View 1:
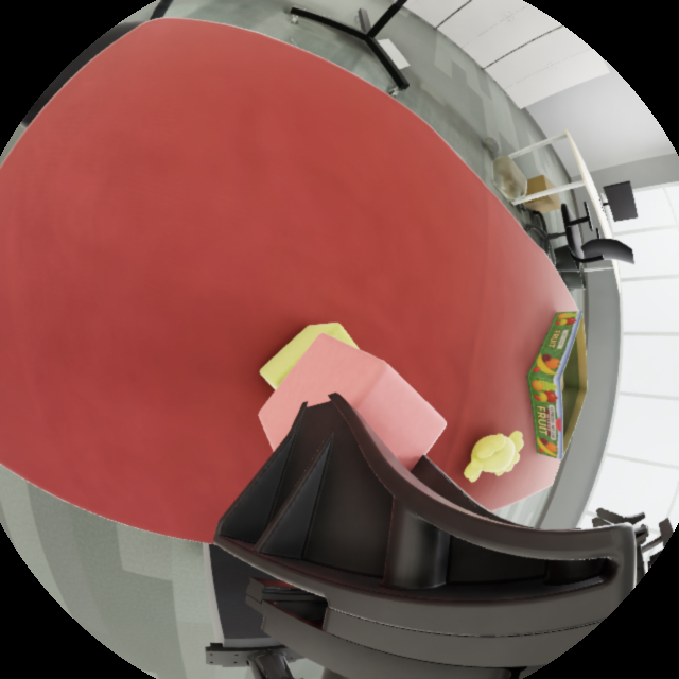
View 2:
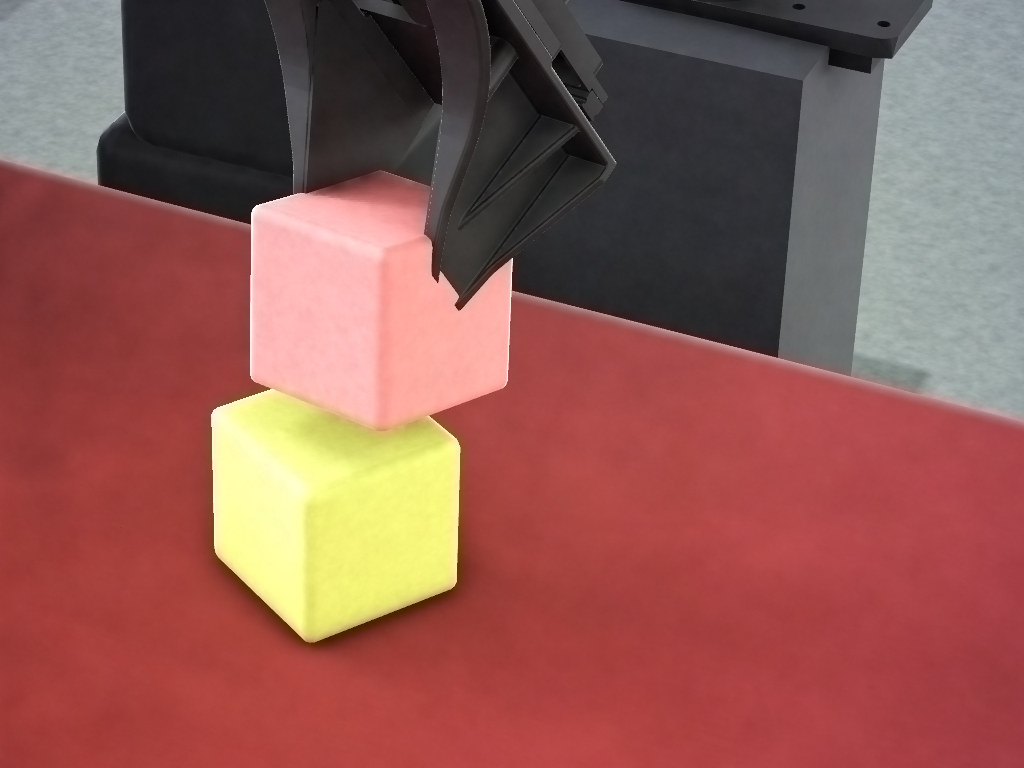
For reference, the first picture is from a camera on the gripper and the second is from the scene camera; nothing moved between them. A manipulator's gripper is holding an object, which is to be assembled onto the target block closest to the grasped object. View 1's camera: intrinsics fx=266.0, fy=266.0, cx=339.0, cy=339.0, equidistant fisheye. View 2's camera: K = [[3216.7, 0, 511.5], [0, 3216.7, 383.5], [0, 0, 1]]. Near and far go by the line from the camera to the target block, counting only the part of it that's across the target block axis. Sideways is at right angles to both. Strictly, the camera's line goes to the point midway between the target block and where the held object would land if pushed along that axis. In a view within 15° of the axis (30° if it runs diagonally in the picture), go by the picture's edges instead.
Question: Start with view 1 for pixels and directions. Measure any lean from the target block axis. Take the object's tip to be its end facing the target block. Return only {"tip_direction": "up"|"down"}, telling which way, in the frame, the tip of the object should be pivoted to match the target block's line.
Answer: {"tip_direction": "down"}

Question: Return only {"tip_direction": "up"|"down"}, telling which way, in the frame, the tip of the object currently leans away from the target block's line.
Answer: {"tip_direction": "up"}

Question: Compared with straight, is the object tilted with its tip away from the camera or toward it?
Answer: It's tilted with its tip toward the camera.

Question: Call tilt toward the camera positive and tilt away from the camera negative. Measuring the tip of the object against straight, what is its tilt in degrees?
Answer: +6°

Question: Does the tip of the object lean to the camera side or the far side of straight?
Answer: It leans to the camera side, by 6°.

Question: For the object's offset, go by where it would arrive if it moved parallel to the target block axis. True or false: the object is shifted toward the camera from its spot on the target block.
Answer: True

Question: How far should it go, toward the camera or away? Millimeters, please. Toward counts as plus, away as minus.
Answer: -9.5 mm

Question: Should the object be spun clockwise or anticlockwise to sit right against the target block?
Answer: clockwise

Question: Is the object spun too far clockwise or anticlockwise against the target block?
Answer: anticlockwise

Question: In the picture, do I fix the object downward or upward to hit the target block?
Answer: Fix it upward in the picture.
